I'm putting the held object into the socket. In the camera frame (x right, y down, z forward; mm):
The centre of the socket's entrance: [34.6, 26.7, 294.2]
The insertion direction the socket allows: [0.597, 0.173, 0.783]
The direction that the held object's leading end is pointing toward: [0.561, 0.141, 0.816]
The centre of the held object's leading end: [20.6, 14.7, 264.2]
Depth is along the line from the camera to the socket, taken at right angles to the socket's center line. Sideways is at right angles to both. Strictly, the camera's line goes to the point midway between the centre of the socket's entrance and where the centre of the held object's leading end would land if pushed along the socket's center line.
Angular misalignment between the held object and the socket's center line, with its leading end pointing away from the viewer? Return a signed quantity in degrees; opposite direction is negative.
3.0

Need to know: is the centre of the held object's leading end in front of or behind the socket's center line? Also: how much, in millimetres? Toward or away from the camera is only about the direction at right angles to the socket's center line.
6 mm in front

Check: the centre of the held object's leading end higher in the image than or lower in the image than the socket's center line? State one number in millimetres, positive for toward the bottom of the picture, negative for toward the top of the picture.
-7

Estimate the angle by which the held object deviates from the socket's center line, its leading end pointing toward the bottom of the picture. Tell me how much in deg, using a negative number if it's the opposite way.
-1.5
